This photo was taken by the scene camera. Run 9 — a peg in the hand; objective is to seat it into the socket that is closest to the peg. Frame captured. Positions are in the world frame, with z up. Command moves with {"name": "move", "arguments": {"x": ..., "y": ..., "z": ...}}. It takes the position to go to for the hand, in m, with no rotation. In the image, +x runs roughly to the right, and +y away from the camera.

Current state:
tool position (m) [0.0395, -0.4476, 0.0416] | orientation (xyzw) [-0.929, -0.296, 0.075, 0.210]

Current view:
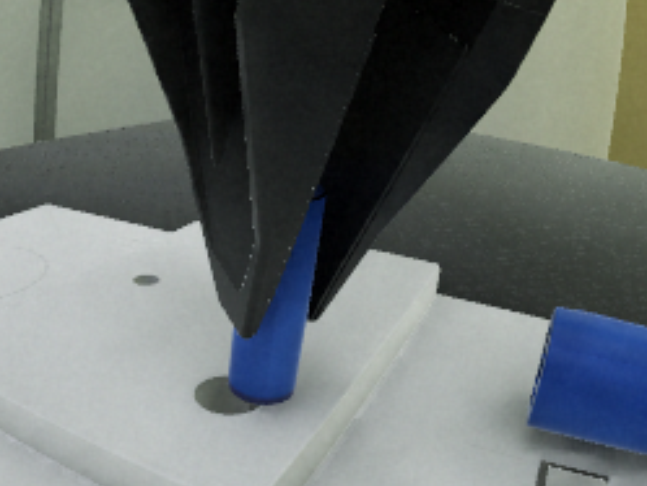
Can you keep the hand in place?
{"name": "move", "arguments": {"x": 0.0395, "y": -0.4476, "z": 0.0416}}
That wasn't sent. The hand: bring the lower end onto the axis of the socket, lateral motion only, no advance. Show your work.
Now at [0.0395, -0.4476, 0.0416]
Move by [-0.0074, -0.0012, 0.0000]
x: 0.0395 - 0.0074 = 0.0321
y: -0.4476 - 0.0012 = -0.4488
z: 0.0416 + 0.0000 = 0.0416
Final answer: {"name": "move", "arguments": {"x": 0.0321, "y": -0.4488, "z": 0.0416}}
